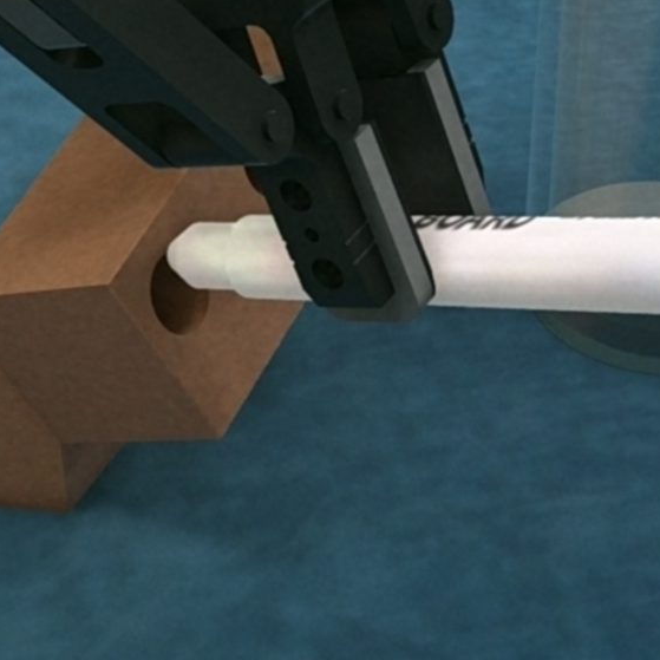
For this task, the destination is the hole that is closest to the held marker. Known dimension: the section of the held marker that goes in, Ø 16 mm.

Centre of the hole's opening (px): (180, 292)
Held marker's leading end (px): (177, 254)
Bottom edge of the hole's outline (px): (184, 335)
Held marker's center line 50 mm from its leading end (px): (380, 258)
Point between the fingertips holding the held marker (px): (401, 244)
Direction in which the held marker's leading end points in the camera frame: [-0.77, -0.02, 0.64]
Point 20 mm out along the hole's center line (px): (254, 285)
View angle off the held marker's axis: 49°
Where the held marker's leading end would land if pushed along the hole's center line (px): (173, 255)
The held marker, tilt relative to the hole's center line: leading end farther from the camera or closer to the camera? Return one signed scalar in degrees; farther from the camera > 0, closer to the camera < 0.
-2
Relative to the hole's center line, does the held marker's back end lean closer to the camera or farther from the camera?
Farther
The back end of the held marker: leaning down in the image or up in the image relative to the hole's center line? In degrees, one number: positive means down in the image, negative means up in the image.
+5
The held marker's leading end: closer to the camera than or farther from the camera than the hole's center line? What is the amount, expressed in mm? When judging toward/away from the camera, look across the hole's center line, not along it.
Closer, 1.0 mm
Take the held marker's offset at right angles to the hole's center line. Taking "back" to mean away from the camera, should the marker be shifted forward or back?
back
